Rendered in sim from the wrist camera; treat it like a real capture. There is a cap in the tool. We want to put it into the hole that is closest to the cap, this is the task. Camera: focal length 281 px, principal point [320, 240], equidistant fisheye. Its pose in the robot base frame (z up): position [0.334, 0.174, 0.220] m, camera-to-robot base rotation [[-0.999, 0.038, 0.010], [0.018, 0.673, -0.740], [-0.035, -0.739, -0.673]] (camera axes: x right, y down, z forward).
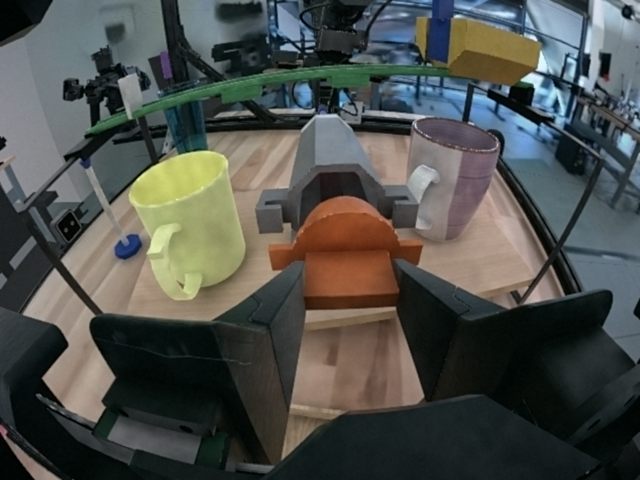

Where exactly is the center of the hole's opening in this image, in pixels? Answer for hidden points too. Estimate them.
[337, 209]

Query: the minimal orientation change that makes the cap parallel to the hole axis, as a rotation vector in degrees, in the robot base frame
[3, 0, 1]

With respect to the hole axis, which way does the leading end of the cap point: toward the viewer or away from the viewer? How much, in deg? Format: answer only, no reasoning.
Toward, 3°

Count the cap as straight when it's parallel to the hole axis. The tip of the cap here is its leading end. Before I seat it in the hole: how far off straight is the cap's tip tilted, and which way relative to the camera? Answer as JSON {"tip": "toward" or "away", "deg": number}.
{"tip": "toward", "deg": 3}

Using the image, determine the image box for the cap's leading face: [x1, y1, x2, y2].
[305, 195, 380, 257]

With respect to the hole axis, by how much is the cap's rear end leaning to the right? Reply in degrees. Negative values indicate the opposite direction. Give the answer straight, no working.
-1

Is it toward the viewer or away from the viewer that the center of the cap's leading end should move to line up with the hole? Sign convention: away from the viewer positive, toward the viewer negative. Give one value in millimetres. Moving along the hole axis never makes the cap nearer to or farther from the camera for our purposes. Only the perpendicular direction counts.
-5.7

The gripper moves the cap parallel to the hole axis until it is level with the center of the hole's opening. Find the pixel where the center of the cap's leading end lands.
[341, 219]

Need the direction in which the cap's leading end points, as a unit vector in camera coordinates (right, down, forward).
[0.00, -0.60, 0.80]

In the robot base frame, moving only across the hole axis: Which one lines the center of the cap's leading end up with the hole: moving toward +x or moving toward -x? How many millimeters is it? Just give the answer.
+x, 2.3 mm

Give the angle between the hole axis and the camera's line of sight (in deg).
28°

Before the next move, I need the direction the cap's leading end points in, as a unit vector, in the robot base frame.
[-0.01, -1.00, -0.09]

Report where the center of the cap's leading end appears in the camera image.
[343, 228]

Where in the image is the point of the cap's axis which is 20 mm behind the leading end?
[346, 255]
